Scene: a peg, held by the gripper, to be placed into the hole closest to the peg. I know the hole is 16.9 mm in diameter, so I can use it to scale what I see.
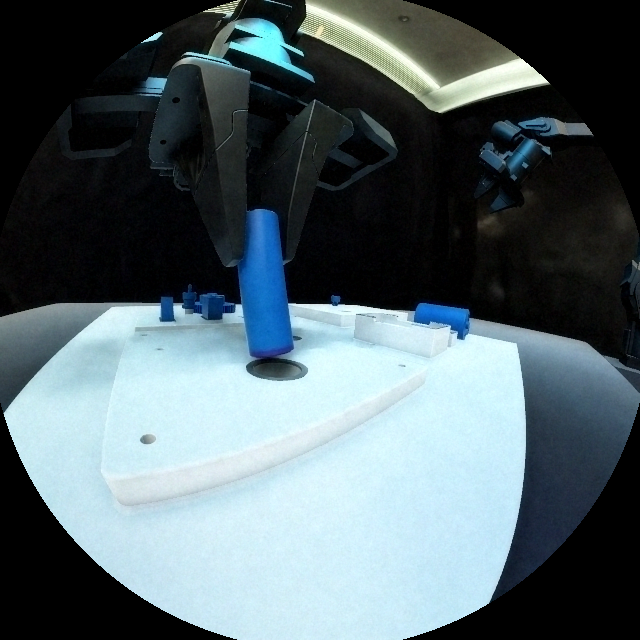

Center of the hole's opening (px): [277, 368]
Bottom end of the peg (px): [272, 352]
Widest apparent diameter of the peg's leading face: 45 px
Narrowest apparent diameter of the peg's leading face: 8 px
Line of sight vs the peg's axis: 81°
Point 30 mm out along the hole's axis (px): [282, 280]
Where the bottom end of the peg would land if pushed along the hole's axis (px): [271, 366]
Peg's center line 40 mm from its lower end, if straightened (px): [280, 236]
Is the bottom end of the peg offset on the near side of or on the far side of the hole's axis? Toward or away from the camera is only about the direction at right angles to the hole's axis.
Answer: Far side
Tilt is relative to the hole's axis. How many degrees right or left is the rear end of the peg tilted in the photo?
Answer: 11° left.
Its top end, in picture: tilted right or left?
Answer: left
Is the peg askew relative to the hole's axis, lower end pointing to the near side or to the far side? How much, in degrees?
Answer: Near side, 7°
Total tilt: 13°
